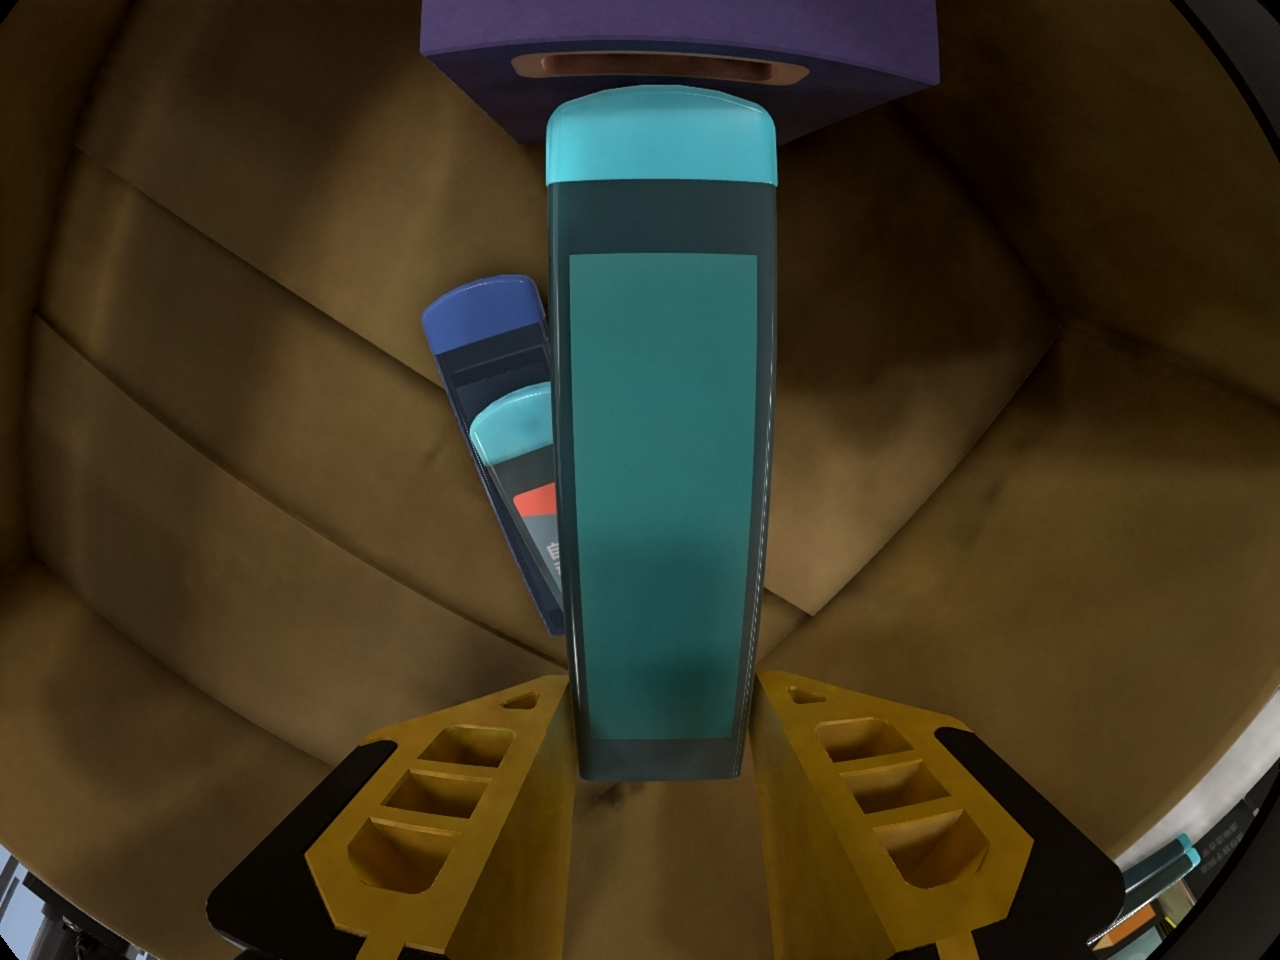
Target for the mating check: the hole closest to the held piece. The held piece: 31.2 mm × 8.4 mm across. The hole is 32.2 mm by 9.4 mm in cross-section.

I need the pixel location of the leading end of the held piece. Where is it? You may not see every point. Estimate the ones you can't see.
[660, 92]

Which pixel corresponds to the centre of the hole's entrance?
[661, 64]

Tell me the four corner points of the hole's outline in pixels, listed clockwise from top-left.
[538, 56], [786, 65], [766, 82], [546, 75]

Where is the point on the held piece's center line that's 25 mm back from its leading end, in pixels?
[662, 257]

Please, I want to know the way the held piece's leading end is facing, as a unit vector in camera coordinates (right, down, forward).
[-0.01, -0.96, -0.27]

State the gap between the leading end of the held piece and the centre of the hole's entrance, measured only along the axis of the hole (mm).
3.7

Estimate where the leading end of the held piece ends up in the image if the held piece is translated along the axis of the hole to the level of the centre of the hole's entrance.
[660, 69]

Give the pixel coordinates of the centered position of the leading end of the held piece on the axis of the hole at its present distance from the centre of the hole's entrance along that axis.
[661, 88]

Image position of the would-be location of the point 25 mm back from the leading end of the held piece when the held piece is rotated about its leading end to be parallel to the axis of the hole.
[659, 259]

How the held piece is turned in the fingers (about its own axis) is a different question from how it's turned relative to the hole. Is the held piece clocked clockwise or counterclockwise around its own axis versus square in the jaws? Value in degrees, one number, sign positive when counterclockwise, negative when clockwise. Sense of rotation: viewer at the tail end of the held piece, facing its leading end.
-1

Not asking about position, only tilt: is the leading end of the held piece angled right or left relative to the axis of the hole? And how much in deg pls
1° left

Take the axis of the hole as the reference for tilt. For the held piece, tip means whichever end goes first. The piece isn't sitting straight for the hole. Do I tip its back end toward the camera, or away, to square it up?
Away

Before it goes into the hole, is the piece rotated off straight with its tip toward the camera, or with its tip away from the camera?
It's rotated with its tip away from the camera.

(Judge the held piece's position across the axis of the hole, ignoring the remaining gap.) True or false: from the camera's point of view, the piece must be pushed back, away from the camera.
False

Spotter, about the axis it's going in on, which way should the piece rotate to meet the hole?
Clockwise

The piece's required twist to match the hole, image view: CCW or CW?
CW

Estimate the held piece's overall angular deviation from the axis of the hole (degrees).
10
